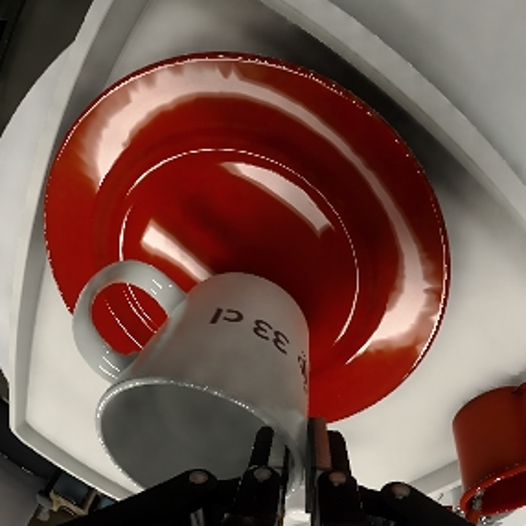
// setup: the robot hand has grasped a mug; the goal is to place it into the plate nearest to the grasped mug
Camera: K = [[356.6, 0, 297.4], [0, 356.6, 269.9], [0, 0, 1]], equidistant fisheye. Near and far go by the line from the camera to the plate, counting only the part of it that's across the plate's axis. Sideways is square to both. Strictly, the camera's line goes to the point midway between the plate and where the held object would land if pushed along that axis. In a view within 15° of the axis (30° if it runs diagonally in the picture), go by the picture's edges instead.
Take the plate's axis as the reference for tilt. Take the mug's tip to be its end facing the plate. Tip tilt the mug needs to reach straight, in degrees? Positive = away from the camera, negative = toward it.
-11°
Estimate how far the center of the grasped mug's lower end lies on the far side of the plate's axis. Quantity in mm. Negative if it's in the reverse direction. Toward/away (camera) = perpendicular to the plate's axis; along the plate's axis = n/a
14
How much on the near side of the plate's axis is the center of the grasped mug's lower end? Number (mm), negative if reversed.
-14
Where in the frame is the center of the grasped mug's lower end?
[240, 337]
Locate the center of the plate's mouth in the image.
[203, 289]
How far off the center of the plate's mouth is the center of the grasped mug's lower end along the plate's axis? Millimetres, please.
8 mm
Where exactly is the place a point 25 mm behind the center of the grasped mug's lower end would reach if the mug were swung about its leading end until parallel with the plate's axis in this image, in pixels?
[229, 367]
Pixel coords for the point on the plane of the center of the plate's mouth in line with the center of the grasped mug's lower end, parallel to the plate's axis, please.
[243, 328]
